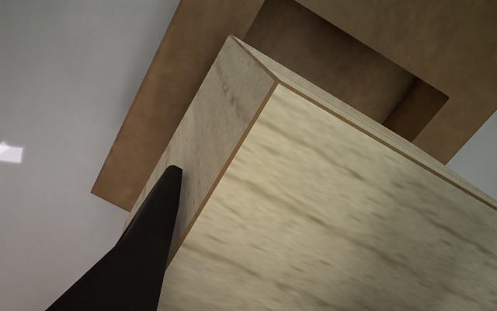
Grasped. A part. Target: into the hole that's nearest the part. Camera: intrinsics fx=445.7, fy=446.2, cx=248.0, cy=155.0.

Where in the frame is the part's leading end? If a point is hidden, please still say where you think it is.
x=268, y=182

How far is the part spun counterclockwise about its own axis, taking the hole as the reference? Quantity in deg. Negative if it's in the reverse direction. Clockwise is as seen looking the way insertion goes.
-1

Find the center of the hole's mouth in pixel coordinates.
x=305, y=127

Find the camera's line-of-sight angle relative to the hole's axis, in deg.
24°

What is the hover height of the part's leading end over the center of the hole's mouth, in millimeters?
29.9 mm

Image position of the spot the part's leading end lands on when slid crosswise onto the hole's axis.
x=307, y=159

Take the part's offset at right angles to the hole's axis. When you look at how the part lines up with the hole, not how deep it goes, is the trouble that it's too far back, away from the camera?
Yes

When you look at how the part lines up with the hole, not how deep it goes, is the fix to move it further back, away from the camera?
No

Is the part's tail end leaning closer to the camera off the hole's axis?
yes

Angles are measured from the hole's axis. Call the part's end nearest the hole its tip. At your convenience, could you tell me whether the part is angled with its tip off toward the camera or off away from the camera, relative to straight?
Away

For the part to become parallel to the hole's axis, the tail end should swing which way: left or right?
left

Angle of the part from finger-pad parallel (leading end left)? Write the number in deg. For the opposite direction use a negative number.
0

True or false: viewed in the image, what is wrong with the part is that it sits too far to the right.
False

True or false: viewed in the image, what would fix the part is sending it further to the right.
True

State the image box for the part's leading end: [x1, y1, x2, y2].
[123, 33, 408, 297]

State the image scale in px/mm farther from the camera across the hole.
2.1

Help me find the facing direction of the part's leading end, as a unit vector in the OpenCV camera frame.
[-0.14, -0.35, 0.93]
